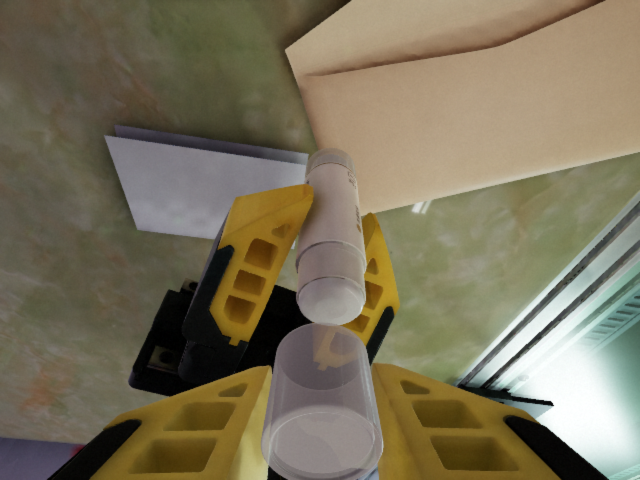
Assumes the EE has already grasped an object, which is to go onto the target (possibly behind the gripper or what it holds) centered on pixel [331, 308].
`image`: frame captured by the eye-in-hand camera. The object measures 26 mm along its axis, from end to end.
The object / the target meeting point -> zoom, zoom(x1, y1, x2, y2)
zoom(190, 200, 470, 480)
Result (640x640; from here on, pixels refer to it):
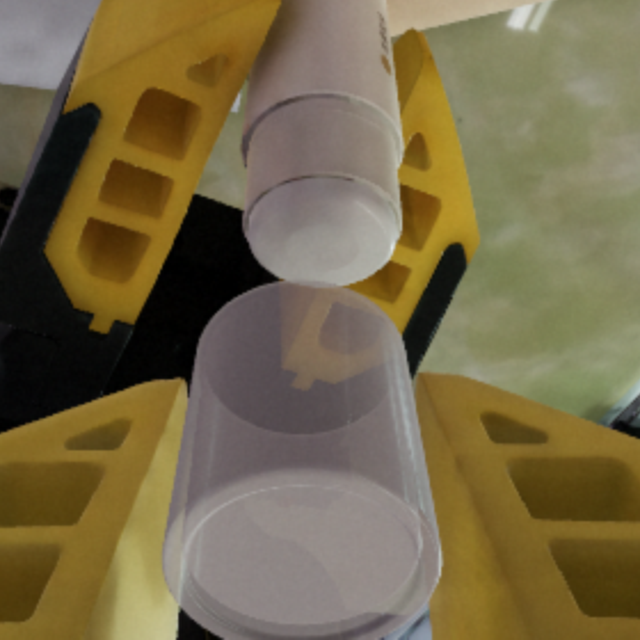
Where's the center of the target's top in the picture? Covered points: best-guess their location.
(323, 248)
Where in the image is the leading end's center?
(301, 362)
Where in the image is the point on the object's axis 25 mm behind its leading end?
(301, 558)
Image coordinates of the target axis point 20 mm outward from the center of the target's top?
(327, 383)
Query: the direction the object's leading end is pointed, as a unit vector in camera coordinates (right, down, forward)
[0.00, -0.42, 0.91]
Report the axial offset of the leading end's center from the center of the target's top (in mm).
17 mm
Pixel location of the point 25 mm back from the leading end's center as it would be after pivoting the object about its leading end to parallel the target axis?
(301, 594)
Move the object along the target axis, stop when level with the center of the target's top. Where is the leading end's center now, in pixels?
(300, 252)
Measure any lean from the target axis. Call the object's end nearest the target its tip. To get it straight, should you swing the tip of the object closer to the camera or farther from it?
closer
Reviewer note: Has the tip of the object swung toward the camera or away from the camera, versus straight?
The tip has swung 15.3° away from the camera.
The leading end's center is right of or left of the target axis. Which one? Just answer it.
left
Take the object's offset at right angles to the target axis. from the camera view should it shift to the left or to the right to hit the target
to the right
